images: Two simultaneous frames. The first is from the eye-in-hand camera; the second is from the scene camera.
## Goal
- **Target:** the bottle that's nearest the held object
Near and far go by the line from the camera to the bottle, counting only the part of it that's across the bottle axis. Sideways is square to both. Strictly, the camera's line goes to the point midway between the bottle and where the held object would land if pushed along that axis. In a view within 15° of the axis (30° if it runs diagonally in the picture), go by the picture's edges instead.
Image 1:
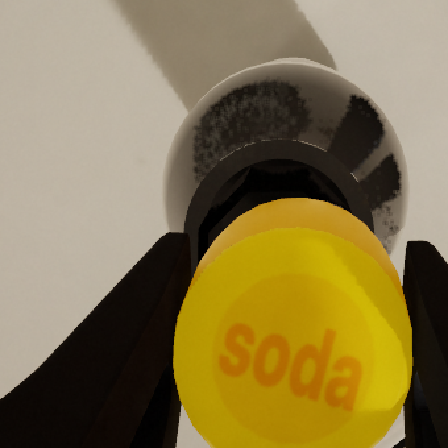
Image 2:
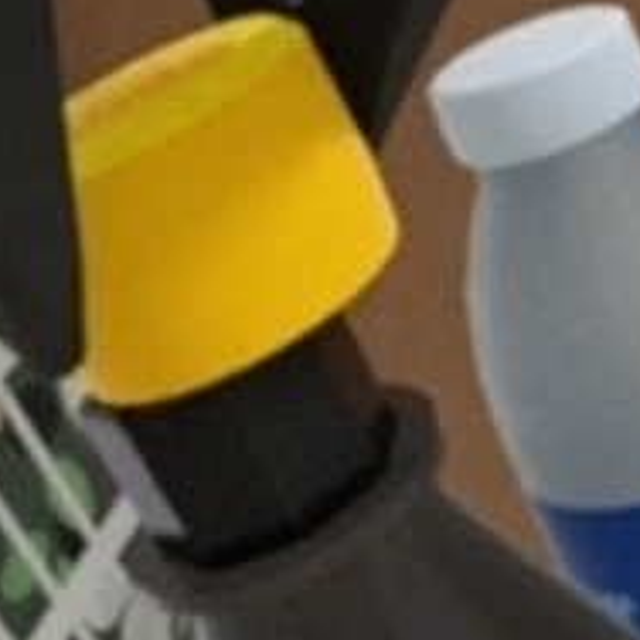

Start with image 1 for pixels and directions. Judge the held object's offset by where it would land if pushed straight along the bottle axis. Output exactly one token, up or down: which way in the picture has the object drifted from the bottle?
down
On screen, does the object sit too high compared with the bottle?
No
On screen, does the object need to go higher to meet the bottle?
Yes
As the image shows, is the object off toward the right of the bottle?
Yes
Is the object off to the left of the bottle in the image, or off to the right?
It's off to the right.
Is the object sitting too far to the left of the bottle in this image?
No
